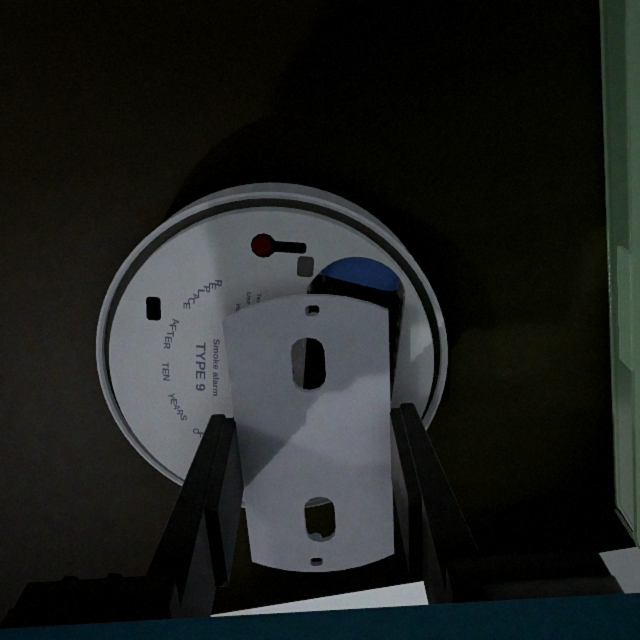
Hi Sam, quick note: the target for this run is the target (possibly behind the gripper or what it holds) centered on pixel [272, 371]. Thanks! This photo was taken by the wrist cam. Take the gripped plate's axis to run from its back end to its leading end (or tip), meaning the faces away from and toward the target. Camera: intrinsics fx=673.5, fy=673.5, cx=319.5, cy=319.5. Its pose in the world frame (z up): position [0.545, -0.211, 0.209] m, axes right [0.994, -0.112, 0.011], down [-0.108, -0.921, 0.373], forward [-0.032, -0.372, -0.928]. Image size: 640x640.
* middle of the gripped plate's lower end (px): (314, 436)
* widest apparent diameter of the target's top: 328 px
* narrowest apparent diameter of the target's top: 290 px
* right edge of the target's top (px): (434, 379)
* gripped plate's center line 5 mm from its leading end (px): (314, 445)
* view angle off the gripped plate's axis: 32°
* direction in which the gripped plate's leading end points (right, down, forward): [-0.01, -0.38, 0.93]
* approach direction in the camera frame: [-0.01, -0.37, 0.93]
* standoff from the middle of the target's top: 8 mm
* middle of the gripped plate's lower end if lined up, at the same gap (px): (270, 384)
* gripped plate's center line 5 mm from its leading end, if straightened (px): (314, 445)
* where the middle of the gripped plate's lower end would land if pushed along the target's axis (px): (314, 420)

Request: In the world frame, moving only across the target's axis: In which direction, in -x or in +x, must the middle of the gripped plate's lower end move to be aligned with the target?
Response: -x

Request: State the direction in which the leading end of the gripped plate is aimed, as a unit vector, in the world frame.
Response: [0.00, 0.01, -1.00]

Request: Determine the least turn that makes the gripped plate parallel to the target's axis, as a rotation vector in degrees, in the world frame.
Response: [0, 0, 0]

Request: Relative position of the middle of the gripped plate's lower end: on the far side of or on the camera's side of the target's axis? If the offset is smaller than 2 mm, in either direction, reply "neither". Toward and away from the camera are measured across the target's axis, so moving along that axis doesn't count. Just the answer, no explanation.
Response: far side

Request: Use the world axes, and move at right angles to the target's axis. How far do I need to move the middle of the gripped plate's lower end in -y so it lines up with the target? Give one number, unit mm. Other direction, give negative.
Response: -18
